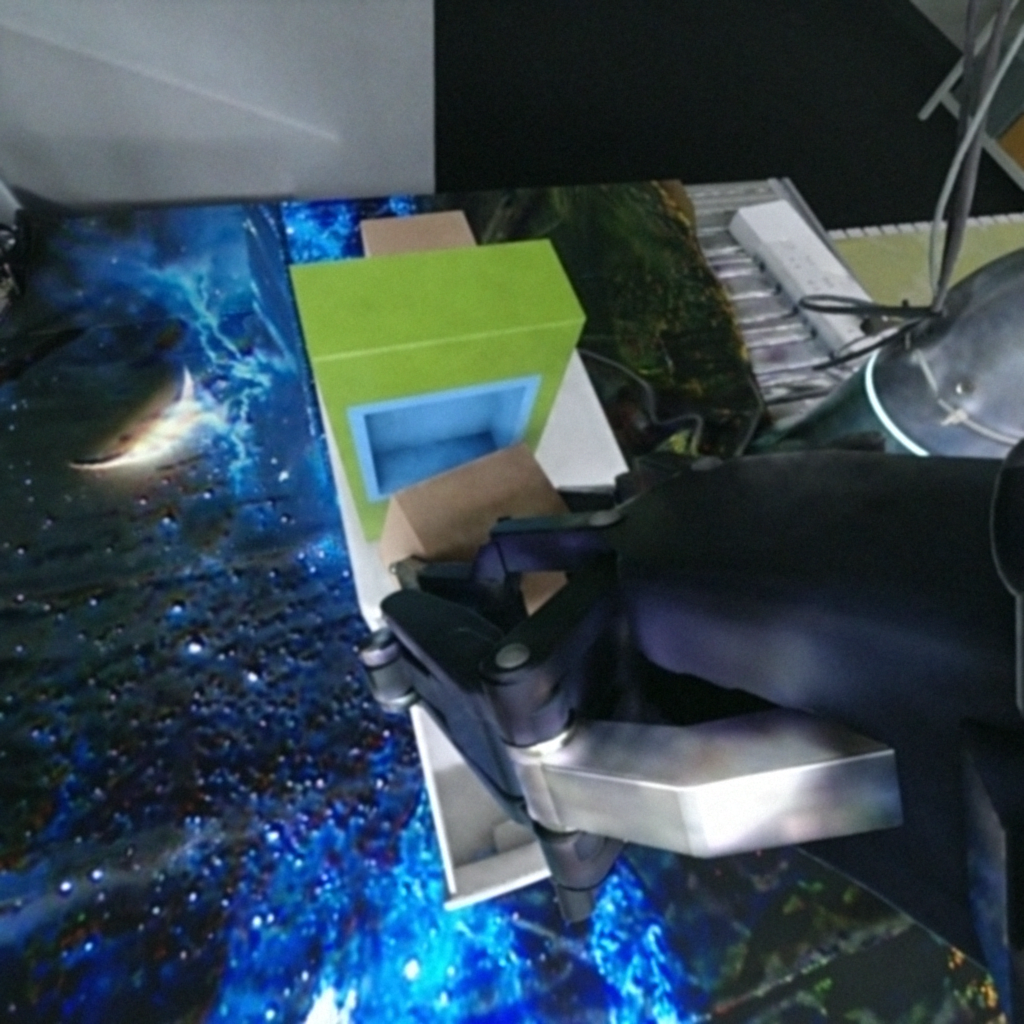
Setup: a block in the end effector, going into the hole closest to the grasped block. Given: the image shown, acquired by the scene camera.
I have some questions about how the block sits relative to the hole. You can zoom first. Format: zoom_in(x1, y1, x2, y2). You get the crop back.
zoom_in(230, 330, 580, 680)
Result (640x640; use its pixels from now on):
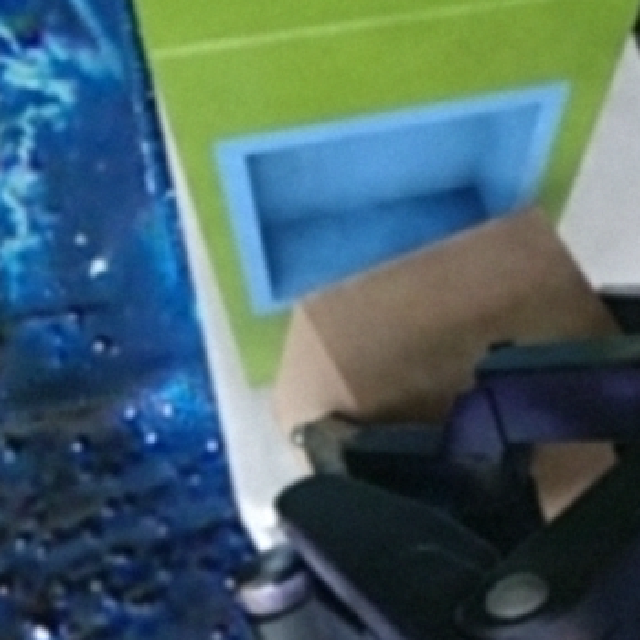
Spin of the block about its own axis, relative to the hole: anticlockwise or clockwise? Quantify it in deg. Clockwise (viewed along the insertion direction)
9° clockwise
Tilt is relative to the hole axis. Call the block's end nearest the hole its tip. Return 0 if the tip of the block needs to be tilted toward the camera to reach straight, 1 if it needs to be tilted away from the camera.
1
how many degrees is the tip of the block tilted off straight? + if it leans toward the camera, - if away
+7°
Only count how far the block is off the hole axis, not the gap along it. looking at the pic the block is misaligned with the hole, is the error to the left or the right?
to the left
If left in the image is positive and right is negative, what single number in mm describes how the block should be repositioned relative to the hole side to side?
-6.3 mm
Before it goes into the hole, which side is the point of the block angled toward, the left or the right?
It's angled toward the left.
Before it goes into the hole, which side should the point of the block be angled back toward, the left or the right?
It should be angled back toward the right.
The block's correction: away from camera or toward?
Toward the camera.
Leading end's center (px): (394, 310)
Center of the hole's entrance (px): (394, 211)
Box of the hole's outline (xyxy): [243, 101, 543, 302]
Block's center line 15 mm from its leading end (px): (428, 366)
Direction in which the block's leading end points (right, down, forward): [-0.52, -0.83, 0.21]
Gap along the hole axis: 17.7 mm
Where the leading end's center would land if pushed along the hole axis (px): (374, 242)
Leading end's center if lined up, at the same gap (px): (416, 281)
